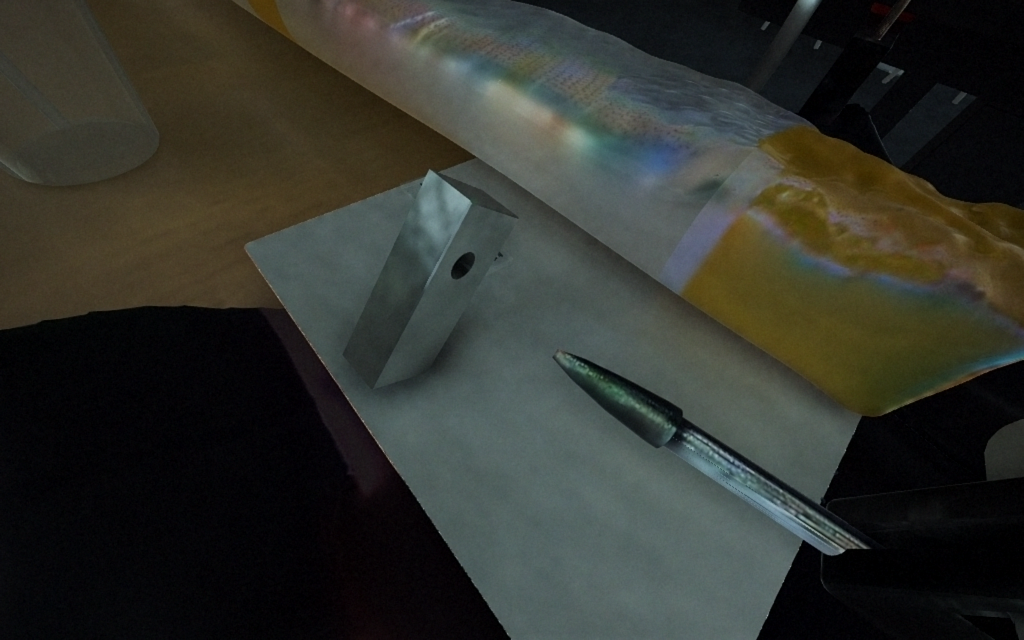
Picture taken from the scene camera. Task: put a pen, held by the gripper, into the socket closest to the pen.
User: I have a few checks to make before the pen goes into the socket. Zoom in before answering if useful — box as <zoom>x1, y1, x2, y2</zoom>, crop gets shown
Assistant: <zoom>400, 170, 690, 460</zoom>
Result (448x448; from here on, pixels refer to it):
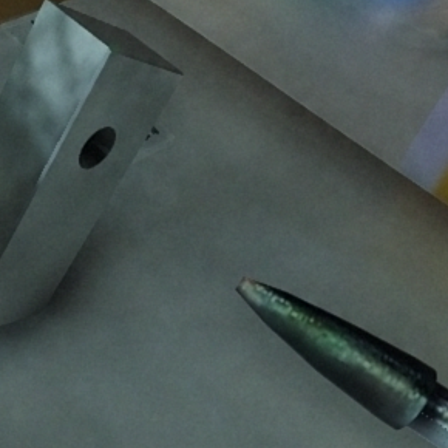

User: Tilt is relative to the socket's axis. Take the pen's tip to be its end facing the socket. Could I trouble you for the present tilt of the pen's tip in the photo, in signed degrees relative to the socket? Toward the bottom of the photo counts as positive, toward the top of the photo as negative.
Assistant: +8.6°

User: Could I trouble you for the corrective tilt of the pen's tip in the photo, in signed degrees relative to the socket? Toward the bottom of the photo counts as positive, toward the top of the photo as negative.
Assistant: -8.6°

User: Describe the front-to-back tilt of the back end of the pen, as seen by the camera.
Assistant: Leaning away from the camera

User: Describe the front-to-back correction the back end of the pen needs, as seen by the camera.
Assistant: Leaning toward the camera
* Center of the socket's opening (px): (97, 148)
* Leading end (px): (239, 283)
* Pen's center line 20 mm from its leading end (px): (357, 359)
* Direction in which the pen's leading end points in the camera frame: [-0.83, -0.53, 0.17]
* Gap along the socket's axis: 32.5 mm
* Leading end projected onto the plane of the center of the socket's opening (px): (96, 156)
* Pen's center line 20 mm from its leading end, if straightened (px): (347, 378)
